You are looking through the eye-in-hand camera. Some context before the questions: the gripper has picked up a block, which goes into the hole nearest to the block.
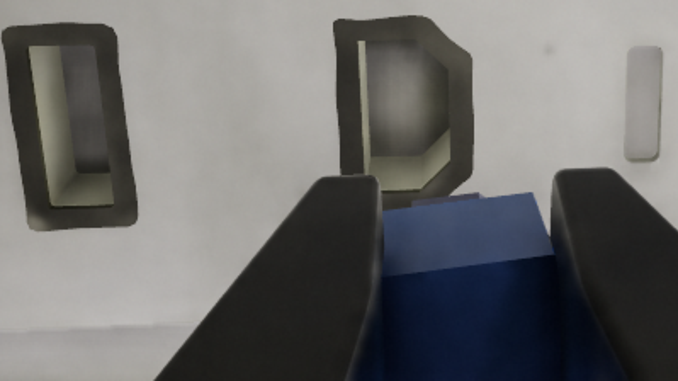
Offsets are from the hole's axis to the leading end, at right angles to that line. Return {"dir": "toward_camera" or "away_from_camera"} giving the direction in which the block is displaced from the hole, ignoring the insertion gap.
{"dir": "away_from_camera"}
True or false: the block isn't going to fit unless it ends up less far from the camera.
True
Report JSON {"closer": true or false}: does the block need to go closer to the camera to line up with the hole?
{"closer": true}
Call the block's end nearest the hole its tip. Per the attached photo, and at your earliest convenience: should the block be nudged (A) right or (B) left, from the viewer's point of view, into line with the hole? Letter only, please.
B
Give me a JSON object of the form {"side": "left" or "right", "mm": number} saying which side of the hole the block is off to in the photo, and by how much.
{"side": "right", "mm": 6.4}
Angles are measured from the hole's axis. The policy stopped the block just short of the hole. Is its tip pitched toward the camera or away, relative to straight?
Its tip is pitched away from the camera.
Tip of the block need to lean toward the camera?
Yes
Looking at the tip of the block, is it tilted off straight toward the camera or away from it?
Away
